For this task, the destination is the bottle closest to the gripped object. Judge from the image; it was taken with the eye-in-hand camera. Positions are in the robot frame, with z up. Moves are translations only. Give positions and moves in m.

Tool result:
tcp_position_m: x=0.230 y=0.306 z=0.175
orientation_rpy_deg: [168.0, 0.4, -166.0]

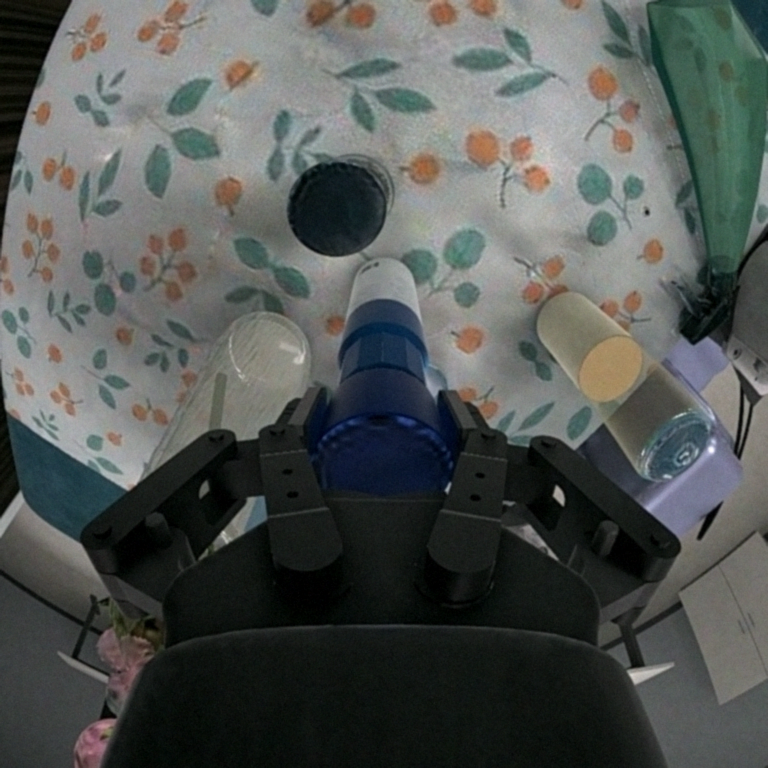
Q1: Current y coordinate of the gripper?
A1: 0.306 m
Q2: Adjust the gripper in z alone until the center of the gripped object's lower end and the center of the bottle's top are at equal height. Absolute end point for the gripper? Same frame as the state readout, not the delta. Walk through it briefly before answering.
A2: Now at x=0.230 y=0.306 z=0.175
Move by x=0.000 y=0.000 z=-0.009
x: 0.230 + 0.000 = 0.230
y: 0.306 + 0.000 = 0.306
z: 0.175 - 0.009 = 0.166
So: x=0.230 y=0.306 z=0.166
